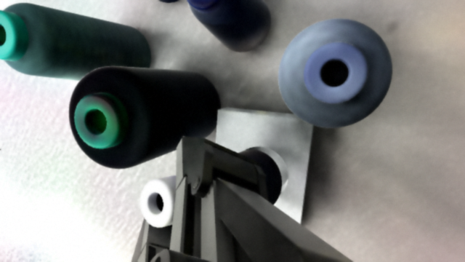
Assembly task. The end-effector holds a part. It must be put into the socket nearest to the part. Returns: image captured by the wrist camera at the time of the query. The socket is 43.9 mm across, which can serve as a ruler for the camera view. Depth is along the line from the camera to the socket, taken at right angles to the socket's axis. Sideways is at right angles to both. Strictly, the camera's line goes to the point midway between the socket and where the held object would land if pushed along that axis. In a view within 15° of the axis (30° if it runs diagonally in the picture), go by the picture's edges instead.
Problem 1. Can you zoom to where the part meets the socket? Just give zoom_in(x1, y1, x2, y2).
zoom_in(120, 32, 350, 262)
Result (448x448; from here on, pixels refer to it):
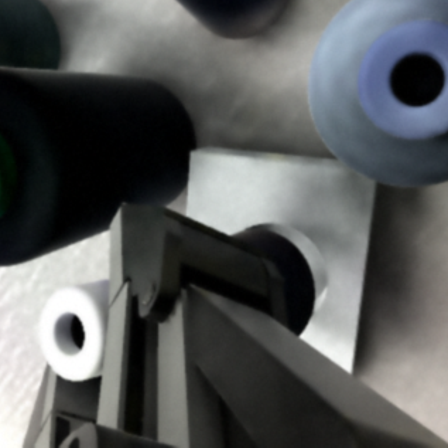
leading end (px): x=260, y=288
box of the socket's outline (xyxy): [219, 223, 327, 328]
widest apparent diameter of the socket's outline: 111 px
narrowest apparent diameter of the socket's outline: 102 px
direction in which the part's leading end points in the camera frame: [0.52, 0.05, 0.86]
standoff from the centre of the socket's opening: 24.2 mm
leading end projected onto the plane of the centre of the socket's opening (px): x=272, y=269
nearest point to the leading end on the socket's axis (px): x=259, y=297
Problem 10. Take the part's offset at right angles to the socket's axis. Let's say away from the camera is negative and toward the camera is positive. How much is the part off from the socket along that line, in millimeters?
+2.9 mm
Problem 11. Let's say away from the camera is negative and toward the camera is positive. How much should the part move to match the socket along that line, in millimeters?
-2.9 mm
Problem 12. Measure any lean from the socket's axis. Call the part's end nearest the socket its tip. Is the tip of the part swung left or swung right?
It's swung right.
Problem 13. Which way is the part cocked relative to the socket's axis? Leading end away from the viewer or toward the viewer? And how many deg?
away, 2°
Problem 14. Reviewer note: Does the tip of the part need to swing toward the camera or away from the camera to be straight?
The tip needs to swing 2° toward the camera.
